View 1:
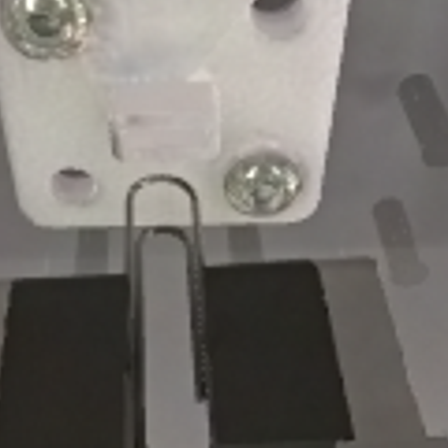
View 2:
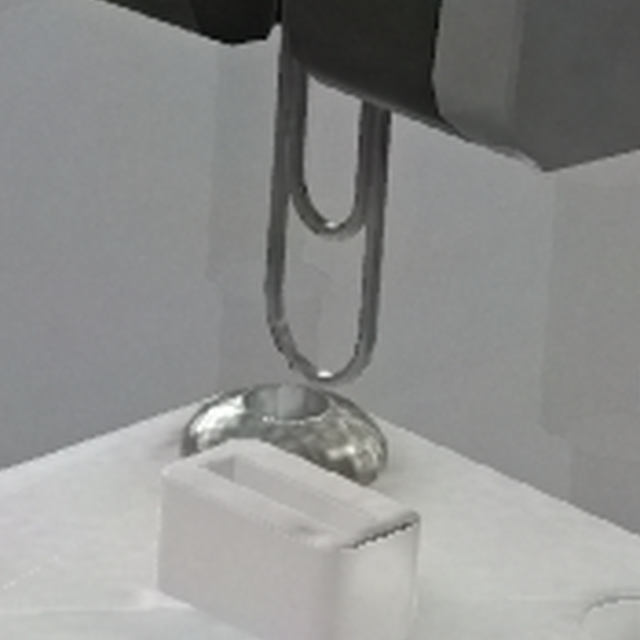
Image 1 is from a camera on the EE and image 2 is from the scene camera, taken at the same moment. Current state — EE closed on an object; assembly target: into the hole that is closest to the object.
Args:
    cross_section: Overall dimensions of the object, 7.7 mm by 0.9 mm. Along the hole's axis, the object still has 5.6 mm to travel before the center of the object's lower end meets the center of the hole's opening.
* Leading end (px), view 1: (161, 175)
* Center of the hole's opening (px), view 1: (165, 138)
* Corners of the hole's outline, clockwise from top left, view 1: (122, 131), (208, 129), (208, 145), (123, 147)
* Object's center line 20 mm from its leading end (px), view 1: (167, 325)
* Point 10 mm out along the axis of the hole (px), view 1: (166, 197)
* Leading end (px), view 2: (315, 386)
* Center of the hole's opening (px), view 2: (290, 492)
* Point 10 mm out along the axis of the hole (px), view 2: (302, 302)
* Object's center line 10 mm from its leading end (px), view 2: (328, 193)
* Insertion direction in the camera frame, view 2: [-0.08, 0.91, 0.41]
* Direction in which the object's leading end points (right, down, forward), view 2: [-0.08, 0.92, 0.38]
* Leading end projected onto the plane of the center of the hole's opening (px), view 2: (309, 492)
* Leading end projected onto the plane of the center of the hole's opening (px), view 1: (161, 143)
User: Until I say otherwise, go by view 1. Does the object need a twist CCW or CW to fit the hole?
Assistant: It needs a 4° twist CCW.
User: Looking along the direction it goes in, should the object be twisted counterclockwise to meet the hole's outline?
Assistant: Yes.
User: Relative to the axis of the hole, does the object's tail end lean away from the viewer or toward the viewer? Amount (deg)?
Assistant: Away, 1 degree
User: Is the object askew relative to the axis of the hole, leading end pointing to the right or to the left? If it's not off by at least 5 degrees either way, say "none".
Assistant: none
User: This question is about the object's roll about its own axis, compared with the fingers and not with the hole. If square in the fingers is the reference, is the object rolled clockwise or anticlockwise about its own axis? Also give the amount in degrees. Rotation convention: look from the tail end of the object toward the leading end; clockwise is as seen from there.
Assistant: Clockwise, 6 degrees
